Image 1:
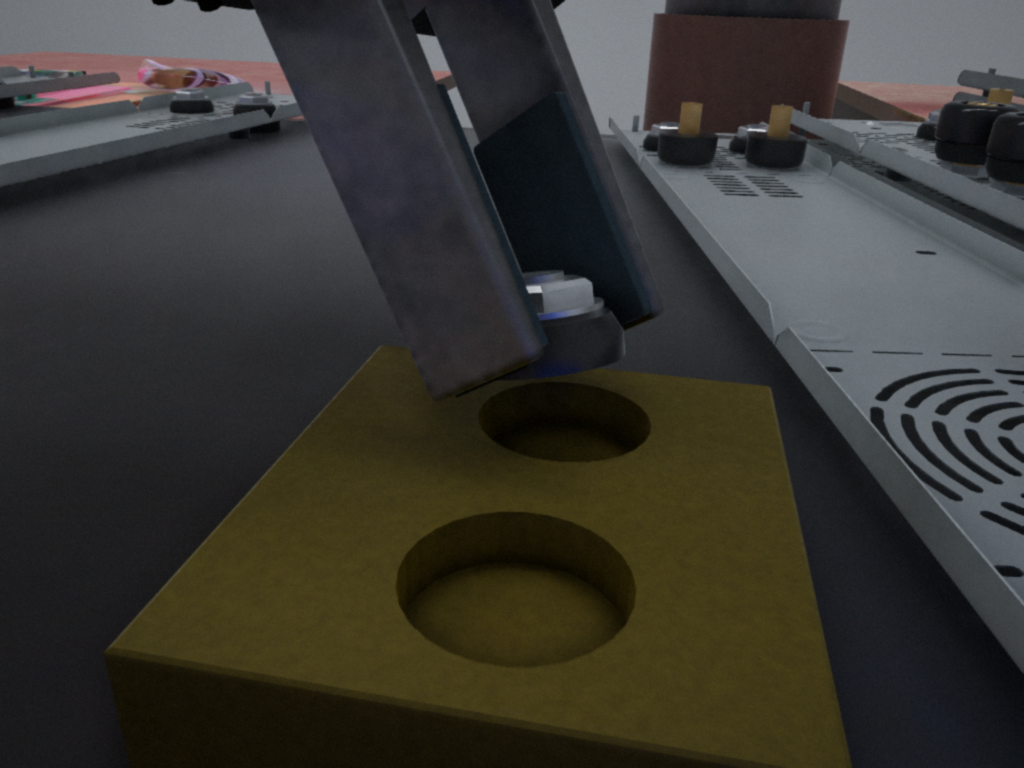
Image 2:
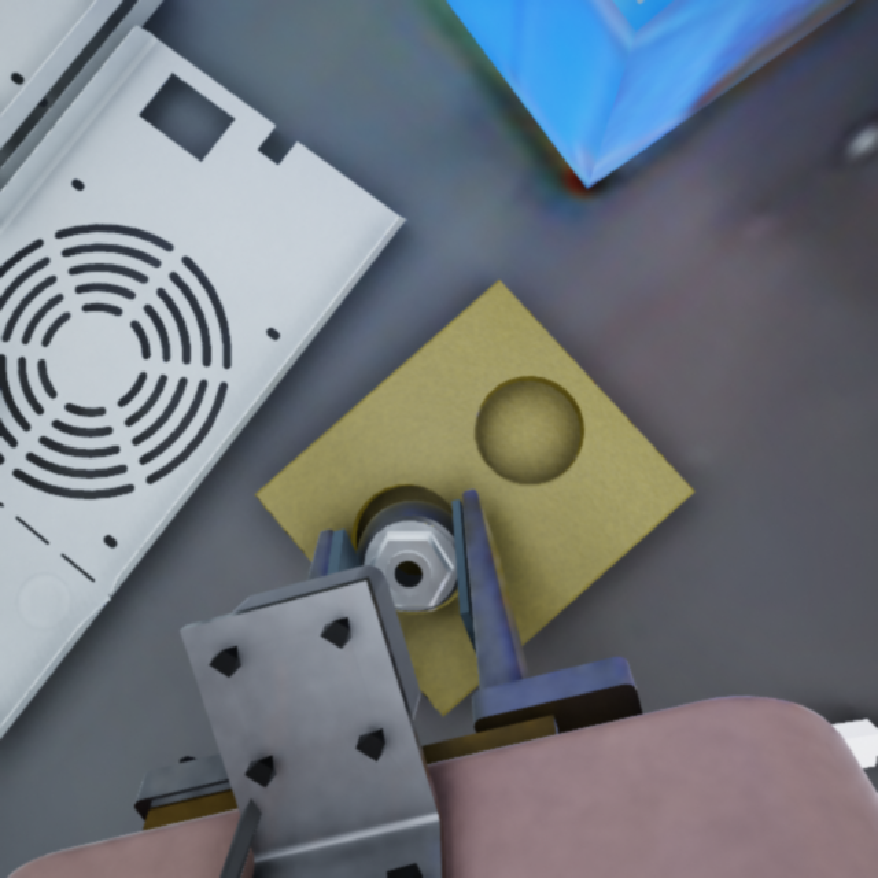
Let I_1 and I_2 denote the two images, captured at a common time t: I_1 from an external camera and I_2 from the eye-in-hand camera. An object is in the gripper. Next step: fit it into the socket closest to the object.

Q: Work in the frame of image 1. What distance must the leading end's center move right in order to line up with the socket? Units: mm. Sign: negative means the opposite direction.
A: 5.0
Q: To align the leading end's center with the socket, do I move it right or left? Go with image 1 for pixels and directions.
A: right
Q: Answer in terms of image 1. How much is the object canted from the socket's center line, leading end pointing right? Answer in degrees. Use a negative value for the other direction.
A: 9
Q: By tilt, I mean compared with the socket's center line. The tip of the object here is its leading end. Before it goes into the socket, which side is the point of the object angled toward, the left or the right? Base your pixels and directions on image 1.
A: It's angled toward the right.
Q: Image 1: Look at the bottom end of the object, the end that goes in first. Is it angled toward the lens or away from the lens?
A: toward
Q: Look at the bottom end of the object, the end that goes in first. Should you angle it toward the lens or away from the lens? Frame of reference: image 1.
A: away
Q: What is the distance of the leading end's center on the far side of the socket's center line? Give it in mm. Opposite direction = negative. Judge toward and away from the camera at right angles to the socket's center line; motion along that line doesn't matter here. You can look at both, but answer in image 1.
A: 0.6
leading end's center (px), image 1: x=539, y=361
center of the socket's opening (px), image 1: x=564, y=418
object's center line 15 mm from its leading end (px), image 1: x=530, y=274
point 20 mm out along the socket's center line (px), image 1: x=571, y=312
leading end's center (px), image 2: x=414, y=554
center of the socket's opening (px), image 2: x=405, y=539
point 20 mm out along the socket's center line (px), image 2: x=398, y=541
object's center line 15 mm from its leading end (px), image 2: x=408, y=574
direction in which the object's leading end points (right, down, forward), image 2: [0.08, -0.18, 0.98]
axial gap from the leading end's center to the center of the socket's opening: 10.5 mm
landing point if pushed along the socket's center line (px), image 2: x=417, y=552
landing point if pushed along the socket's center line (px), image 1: x=536, y=415
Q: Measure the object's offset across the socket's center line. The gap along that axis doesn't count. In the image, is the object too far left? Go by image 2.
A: No
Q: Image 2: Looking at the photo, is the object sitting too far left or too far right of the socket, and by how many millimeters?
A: Too far right, 3.4 mm
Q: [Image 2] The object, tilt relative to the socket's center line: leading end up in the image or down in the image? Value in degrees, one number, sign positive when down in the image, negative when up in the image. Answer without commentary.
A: -16
